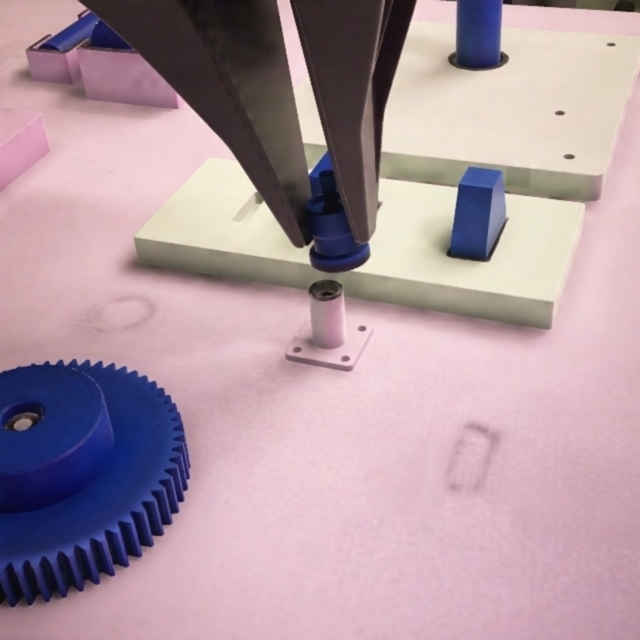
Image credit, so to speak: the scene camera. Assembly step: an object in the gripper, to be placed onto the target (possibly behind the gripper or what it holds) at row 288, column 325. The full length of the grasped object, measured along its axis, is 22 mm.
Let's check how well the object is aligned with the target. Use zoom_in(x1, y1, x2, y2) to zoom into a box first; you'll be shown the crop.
zoom_in(230, 140, 440, 350)
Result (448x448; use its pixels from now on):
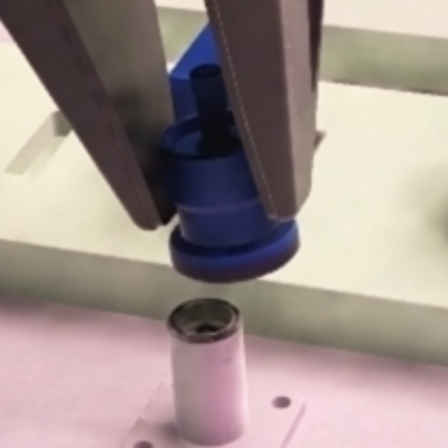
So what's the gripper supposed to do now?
Swing the object's rear end 5° right and 8° towards the camera, pivoting on its bottom. Shift the object 4 mm left and 2 mm towards the camera. Then slide it straight on.
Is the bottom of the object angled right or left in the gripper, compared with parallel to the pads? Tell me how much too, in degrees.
0°
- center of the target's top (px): (204, 317)
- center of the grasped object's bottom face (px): (236, 255)
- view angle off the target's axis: 55°
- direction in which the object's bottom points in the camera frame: [0.16, 0.86, 0.48]
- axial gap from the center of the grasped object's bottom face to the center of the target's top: 6 mm
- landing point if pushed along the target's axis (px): (239, 303)
